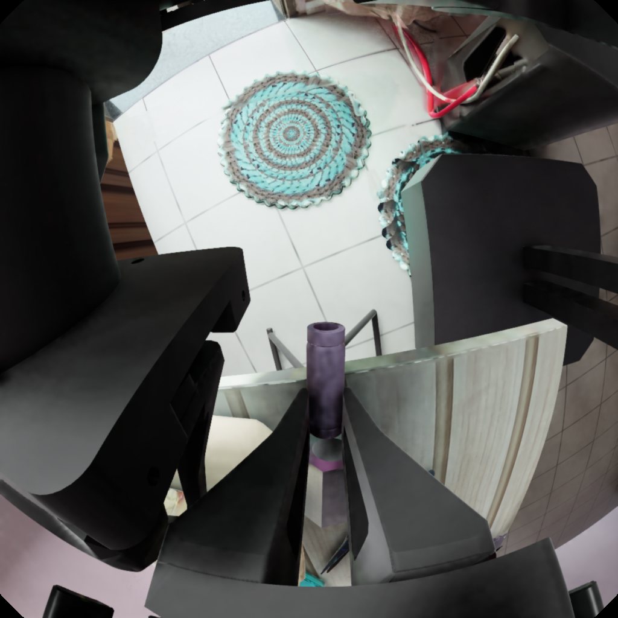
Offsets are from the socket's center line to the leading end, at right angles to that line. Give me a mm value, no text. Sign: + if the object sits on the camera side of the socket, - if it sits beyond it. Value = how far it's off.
-4.9

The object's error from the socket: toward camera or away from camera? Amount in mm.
Away from camera, 4.9 mm.

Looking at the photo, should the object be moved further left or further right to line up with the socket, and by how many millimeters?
Further right, 2.3 mm
